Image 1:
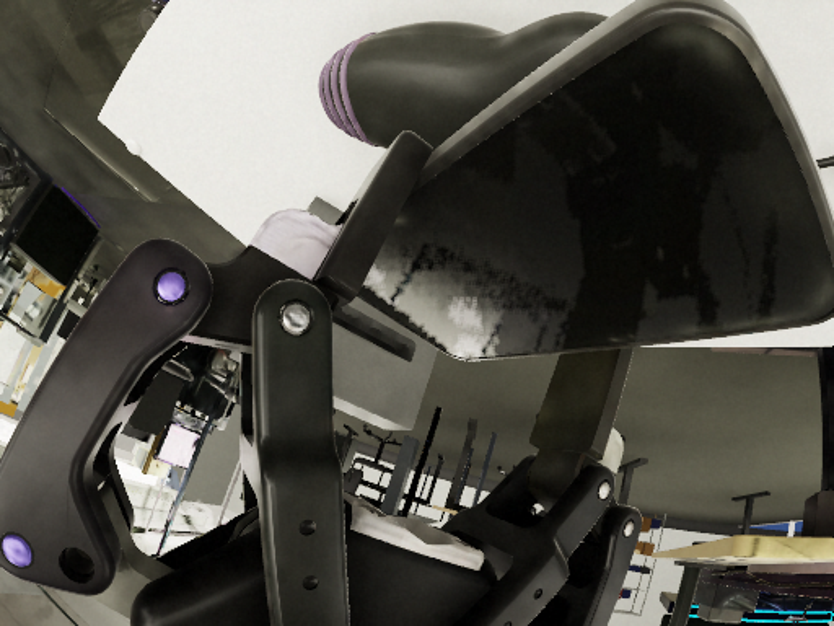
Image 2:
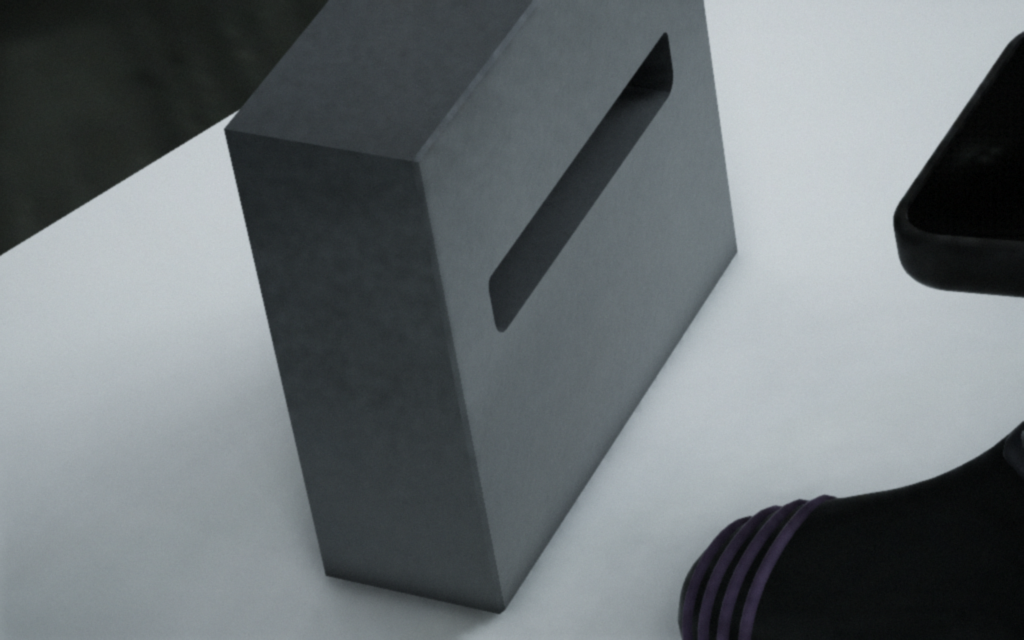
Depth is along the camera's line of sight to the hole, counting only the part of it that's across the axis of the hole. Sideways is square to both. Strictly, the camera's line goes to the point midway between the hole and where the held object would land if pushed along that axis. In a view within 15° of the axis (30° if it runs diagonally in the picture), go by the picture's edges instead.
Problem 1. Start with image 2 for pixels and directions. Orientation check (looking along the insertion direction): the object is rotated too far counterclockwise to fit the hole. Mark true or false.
False
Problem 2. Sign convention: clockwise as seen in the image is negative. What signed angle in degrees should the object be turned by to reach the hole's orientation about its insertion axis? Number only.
4.3
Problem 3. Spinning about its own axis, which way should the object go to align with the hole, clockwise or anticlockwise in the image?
It should go anticlockwise.
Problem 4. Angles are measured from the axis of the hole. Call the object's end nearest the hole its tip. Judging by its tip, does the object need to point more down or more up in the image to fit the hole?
up
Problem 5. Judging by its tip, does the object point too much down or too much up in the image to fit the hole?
down
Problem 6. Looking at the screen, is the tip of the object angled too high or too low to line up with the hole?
Too low
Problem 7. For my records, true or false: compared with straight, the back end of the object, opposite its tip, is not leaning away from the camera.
True
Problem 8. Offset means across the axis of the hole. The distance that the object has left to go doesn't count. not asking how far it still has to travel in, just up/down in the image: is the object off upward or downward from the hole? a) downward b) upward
b
